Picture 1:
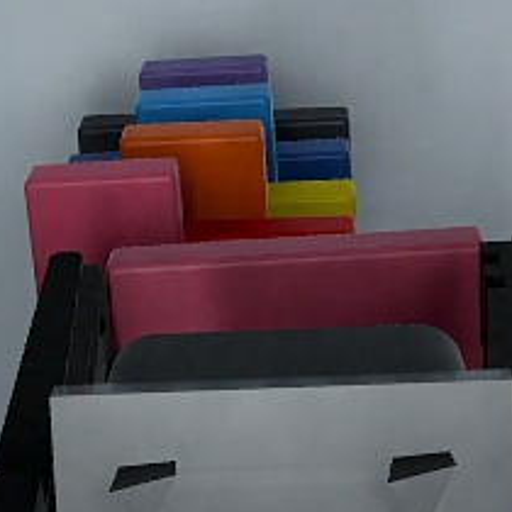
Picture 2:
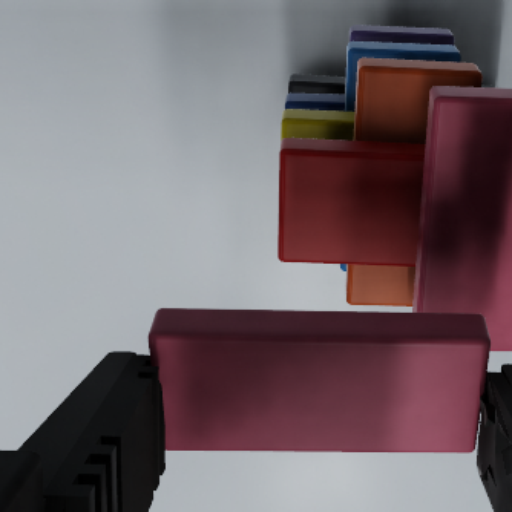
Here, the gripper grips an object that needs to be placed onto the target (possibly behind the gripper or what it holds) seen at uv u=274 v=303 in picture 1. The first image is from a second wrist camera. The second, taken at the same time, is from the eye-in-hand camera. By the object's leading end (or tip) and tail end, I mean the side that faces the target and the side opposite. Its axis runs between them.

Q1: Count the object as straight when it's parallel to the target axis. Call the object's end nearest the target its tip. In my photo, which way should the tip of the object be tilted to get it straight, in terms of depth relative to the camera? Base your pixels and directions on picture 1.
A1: Toward the camera
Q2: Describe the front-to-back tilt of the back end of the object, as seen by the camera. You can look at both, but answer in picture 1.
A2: Leaning toward the camera
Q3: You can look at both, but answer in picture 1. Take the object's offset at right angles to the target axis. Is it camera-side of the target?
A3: Yes.
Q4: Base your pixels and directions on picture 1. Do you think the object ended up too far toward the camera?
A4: Yes
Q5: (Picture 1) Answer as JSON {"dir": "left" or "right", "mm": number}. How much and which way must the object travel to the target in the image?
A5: {"dir": "left", "mm": 3.2}
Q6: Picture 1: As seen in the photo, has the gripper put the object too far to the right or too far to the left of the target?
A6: It has put it too far to the right.
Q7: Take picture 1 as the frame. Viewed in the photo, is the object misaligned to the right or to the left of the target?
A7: Right
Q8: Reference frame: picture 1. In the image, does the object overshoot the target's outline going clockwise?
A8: No.
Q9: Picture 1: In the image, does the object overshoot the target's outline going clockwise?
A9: No.
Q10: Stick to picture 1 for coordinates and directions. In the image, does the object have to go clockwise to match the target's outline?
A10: Yes.
